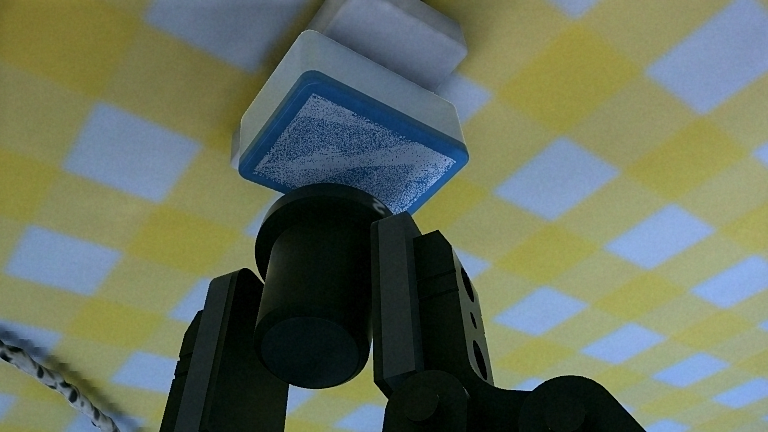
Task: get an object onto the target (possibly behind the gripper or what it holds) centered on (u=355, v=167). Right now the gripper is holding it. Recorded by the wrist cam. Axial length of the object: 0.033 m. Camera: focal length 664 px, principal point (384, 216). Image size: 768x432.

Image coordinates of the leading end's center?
(333, 242)
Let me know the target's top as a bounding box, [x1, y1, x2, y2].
[232, 75, 476, 236]
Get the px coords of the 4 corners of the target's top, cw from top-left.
(307, 75), (476, 157), (392, 236), (232, 176)
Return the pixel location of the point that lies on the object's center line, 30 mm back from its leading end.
(312, 340)
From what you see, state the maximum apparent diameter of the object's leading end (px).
145 px
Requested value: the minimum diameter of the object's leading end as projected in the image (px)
117 px
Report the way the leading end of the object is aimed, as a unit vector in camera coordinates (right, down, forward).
[0.05, -0.54, 0.84]
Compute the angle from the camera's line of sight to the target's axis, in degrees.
46°
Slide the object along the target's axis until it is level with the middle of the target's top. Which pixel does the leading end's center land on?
(329, 195)
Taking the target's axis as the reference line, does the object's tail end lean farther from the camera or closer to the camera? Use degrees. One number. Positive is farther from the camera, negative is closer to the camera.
-17
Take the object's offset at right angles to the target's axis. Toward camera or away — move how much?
8.6 mm toward the camera.
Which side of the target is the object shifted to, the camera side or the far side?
The far side, 8.6 mm.
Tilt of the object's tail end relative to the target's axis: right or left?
Left
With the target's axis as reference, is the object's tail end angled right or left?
Left
